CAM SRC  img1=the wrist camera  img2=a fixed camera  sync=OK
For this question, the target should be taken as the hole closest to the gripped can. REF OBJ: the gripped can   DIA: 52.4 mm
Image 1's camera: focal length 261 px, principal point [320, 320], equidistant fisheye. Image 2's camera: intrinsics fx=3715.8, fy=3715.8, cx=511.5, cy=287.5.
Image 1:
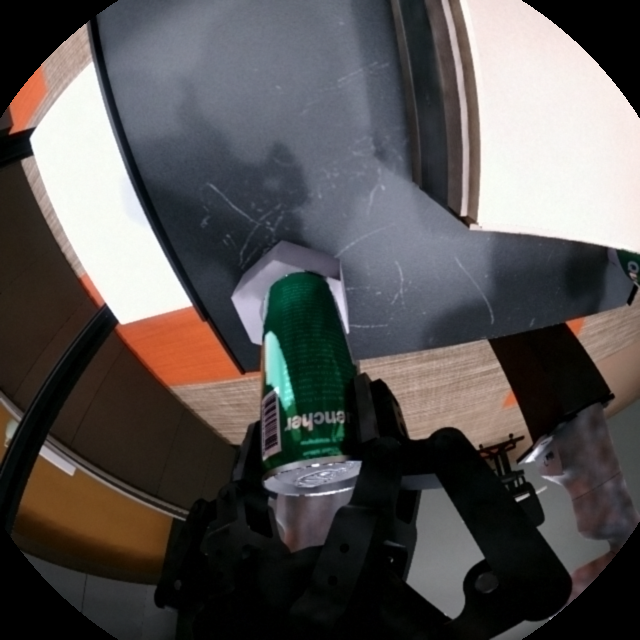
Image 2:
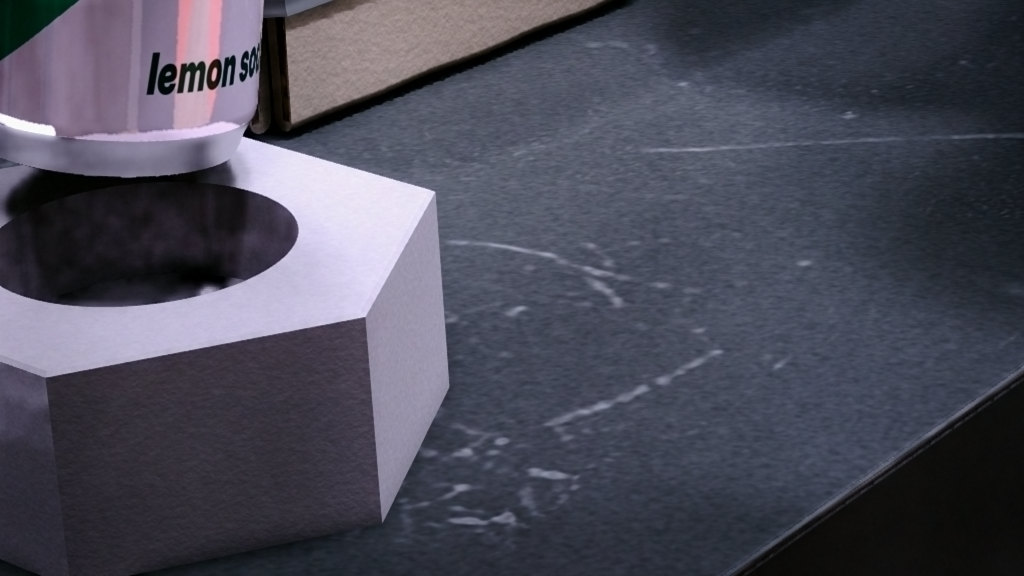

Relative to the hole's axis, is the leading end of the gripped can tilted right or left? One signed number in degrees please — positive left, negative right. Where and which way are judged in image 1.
9.9
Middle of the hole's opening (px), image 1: [290, 315]
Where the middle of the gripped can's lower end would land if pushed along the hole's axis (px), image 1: [300, 291]
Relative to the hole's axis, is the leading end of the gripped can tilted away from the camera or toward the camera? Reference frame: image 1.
Away
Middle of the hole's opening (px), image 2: [140, 242]
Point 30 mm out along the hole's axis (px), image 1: [285, 341]
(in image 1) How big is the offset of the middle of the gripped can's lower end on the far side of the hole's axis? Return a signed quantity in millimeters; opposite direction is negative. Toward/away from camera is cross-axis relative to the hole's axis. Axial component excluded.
-25.8
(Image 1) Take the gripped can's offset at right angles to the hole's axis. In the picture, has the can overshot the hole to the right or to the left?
It has overshot to the right.
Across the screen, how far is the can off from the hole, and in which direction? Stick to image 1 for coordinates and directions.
4.0 mm to the right
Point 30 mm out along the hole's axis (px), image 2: [122, 77]
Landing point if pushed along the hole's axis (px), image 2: [110, 189]
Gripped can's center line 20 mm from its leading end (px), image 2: [110, 32]
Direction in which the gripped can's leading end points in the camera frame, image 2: [-0.08, 0.95, 0.29]
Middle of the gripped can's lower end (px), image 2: [105, 142]
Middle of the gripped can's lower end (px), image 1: [299, 298]
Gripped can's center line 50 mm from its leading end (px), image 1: [305, 345]
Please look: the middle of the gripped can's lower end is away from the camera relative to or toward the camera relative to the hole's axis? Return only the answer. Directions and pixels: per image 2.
Away
